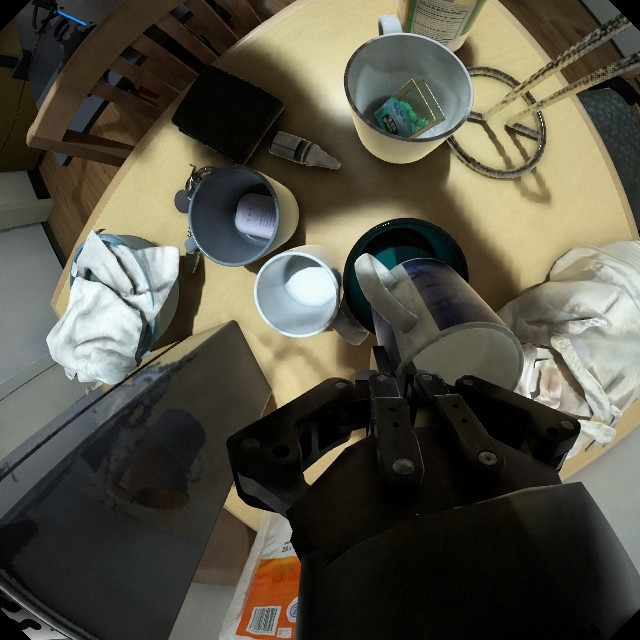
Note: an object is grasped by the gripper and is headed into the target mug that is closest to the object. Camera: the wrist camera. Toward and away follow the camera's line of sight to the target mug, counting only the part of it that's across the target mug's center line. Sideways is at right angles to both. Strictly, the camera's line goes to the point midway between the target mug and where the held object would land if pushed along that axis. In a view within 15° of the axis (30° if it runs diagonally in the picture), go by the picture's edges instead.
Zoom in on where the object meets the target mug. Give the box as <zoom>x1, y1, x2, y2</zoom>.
<zoom>340, 160, 580, 400</zoom>
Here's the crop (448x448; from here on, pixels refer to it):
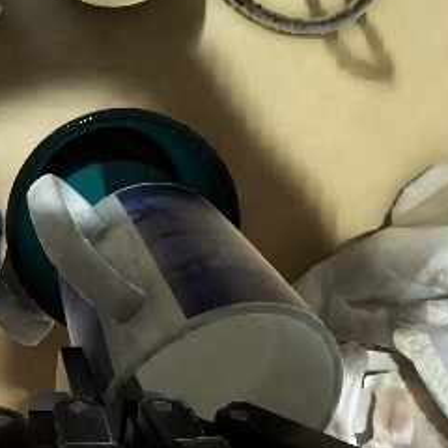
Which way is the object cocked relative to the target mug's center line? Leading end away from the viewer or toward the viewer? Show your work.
If it were straight, the object would be seen about 19° from end-on
It's seen about 32° from end-on
Its tail end leans 32 - 19 = 13° away from the viewer, so its leading end points toward the viewer
=> toward
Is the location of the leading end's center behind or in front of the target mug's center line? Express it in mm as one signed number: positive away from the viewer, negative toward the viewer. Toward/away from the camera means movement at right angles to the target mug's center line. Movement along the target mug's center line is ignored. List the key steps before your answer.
Leading end at [147, 268], target mug at [126, 231]
Gap along the axis ≈ 10.2 mm
Pushed straight in, it lands at [143, 261]
Its miss has a component of 34.7 px away from the viewer
Scale that way ≈ 2.26 px/mm
Offset = 34.7 / 2.26 = 15.4 mm
=> 15.4
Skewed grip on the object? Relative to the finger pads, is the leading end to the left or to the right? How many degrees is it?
left, 1 degree
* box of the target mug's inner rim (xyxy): [16, 119, 233, 333]
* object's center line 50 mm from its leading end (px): [183, 337]
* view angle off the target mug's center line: 15 degrees
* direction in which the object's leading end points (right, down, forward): [0.03, -0.51, 0.86]
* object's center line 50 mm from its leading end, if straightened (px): [170, 313]
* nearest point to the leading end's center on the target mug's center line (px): [130, 237]
